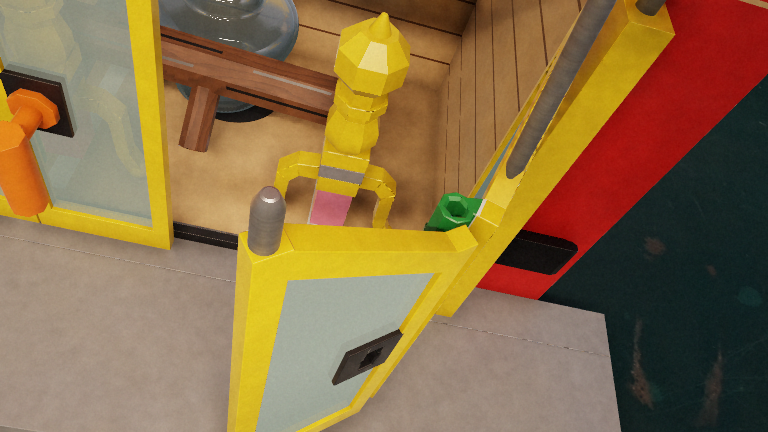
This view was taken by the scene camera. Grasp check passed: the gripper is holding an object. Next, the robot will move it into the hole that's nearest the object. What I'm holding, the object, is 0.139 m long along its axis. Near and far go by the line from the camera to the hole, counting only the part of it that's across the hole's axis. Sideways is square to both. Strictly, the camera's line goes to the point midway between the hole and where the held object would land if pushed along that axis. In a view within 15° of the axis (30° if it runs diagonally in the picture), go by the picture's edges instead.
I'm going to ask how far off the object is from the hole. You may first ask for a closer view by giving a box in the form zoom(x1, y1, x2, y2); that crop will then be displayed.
zoom(360, 90, 570, 300)
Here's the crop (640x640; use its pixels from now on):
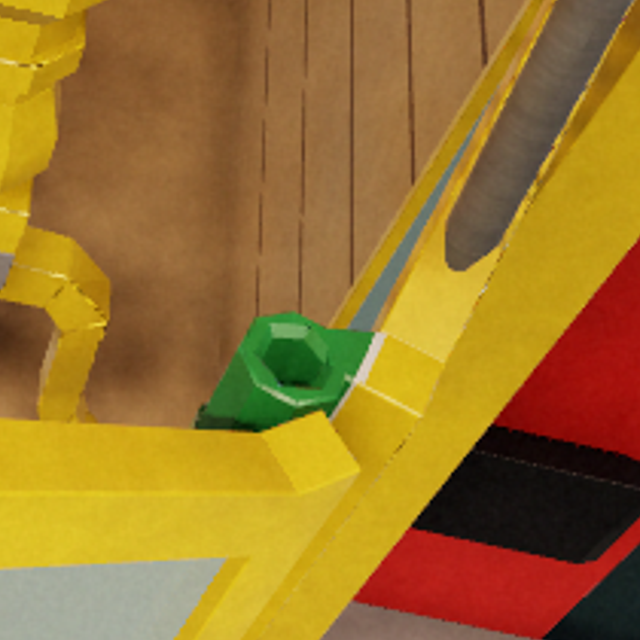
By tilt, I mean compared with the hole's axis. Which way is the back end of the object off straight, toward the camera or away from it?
Toward the camera, by 5°.
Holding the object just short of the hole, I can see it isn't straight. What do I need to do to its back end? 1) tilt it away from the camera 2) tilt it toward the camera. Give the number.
1
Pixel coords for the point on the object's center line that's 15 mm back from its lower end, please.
x=527, y=127
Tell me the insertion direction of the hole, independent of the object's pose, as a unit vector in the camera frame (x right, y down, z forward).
[-0.24, 0.56, 0.80]
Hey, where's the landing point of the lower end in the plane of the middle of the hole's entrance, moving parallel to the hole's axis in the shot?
x=373, y=386
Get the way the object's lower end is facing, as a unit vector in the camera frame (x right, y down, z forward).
[-0.13, 0.53, 0.84]
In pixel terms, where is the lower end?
x=455, y=264
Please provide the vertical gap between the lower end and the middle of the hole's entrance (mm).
16
